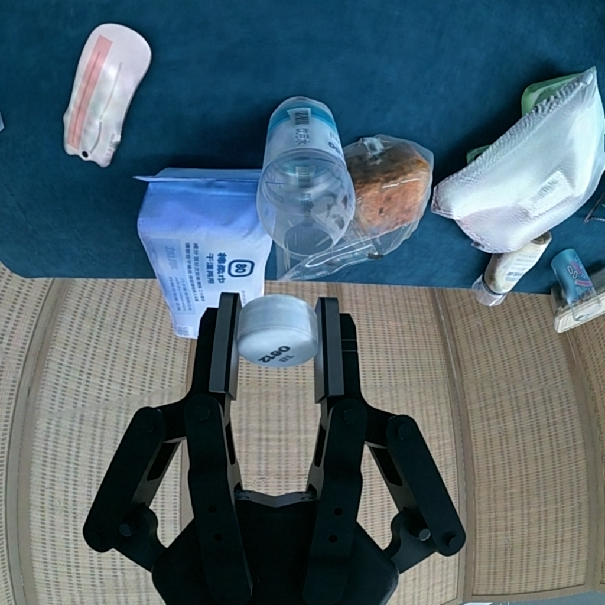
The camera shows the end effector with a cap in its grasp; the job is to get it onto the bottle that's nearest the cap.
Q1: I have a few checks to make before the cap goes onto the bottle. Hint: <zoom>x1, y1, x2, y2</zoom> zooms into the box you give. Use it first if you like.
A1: <zoom>180, 150, 390, 360</zoom>
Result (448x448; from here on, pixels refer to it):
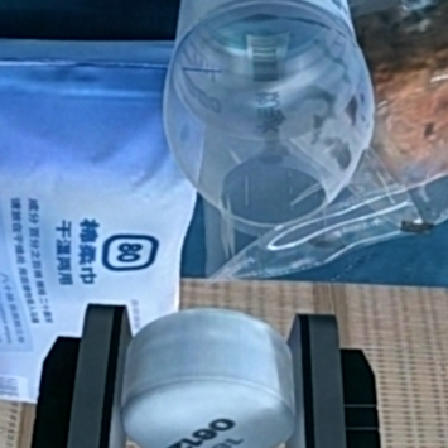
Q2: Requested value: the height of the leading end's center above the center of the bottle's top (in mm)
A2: 33.5 mm
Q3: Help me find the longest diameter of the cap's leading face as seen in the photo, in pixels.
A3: 163 px
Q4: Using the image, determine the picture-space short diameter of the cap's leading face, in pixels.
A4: 92 px
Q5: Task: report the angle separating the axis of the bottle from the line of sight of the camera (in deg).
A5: 52 degrees
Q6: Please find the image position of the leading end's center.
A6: (209, 355)
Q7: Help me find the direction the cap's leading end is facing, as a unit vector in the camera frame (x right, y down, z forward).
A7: [-0.03, -0.80, 0.60]
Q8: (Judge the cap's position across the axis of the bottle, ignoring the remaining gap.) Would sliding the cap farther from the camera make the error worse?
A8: No
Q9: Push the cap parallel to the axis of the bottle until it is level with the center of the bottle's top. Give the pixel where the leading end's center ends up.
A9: (211, 217)
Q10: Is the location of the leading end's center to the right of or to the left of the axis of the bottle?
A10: left
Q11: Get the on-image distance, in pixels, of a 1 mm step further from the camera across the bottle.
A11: 2.7
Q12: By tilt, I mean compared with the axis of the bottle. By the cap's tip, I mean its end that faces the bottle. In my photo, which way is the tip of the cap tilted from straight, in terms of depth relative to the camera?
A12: Away from the camera
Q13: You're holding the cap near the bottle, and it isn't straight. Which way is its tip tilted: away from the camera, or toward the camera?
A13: away
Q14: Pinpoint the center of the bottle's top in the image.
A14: (275, 244)
